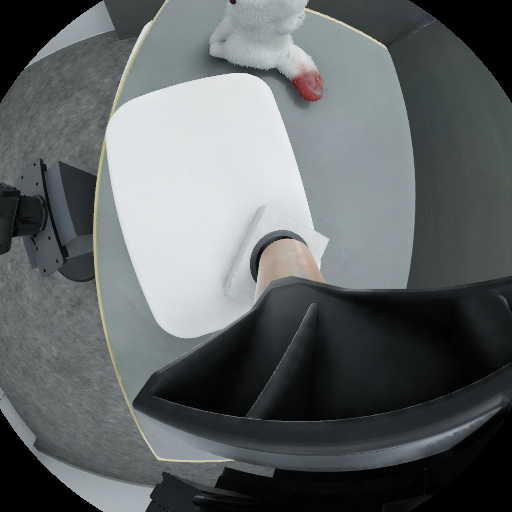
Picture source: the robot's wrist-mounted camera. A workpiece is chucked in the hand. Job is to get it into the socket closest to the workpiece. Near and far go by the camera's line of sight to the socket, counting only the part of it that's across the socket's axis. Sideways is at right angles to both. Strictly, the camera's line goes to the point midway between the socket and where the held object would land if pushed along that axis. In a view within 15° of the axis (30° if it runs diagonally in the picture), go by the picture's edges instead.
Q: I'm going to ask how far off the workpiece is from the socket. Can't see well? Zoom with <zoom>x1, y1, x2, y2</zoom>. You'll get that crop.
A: <zoom>240, 200, 350, 310</zoom>
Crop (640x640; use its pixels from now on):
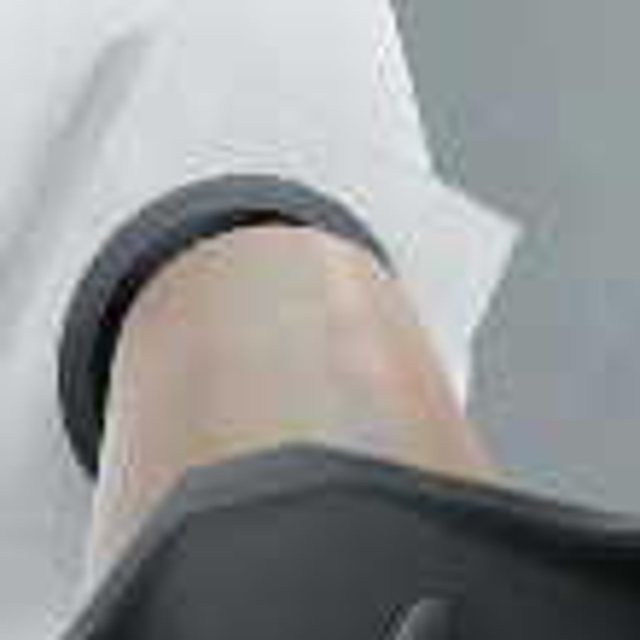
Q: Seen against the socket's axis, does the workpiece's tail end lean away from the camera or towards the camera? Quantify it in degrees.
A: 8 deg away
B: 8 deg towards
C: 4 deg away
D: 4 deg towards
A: B
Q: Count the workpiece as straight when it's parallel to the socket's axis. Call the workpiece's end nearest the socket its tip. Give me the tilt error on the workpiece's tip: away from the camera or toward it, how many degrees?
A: Away from the camera, 8°
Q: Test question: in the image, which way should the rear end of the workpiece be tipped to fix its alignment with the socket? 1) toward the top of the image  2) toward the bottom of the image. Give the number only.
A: 1
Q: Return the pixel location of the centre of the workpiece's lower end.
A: [272, 376]
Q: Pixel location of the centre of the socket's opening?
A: [244, 365]
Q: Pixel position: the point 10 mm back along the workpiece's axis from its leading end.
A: [277, 408]
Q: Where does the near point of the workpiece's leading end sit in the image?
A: [137, 296]
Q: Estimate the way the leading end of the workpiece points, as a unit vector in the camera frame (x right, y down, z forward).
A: [0.07, -0.38, 0.92]
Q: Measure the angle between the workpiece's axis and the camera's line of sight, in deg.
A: 25
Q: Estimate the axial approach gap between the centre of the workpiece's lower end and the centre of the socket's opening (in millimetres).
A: 10.5
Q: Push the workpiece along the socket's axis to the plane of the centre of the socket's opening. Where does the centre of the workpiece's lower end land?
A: [246, 362]
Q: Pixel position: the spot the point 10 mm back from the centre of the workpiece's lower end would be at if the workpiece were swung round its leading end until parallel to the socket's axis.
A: [300, 390]
